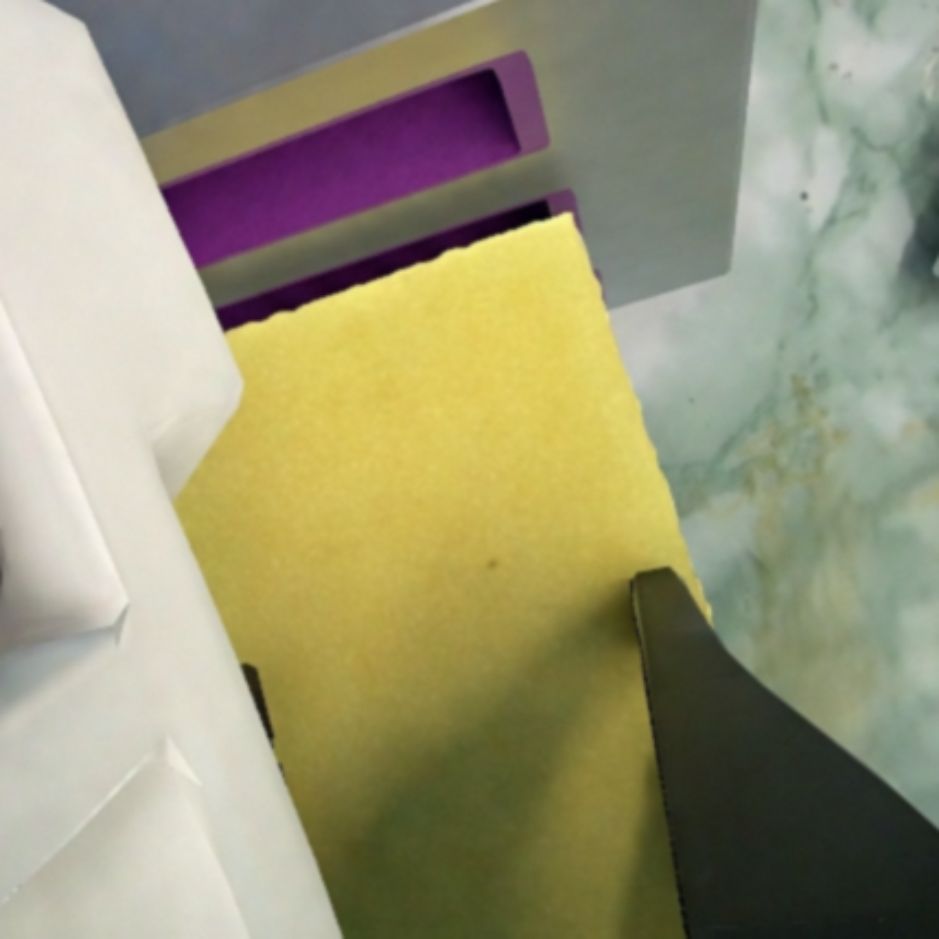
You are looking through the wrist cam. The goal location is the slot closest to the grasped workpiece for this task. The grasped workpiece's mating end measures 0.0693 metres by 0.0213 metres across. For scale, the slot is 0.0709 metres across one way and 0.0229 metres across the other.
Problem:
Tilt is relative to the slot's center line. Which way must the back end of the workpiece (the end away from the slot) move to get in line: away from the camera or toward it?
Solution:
Toward it
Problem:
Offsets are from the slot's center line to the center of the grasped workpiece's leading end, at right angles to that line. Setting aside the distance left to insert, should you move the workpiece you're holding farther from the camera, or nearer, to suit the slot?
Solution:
Farther
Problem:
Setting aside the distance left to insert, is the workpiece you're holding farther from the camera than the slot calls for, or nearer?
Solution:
Nearer
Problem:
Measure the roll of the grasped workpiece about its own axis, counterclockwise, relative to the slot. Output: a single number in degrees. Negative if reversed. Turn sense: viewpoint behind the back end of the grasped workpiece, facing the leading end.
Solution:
1
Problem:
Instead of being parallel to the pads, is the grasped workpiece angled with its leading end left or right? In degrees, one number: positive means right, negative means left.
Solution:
-1
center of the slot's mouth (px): x=341, y=295
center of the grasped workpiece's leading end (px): x=352, y=296
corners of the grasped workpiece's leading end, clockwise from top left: x=118, y=364, x=569, y=208, x=580, y=228, x=183, y=364
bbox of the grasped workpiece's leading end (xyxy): [118, 208, 580, 364]
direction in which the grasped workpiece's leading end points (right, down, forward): [-0.29, -0.95, 0.13]
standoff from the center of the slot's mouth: 4.0 mm
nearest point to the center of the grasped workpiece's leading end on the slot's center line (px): x=346, y=318
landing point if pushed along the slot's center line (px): x=346, y=271
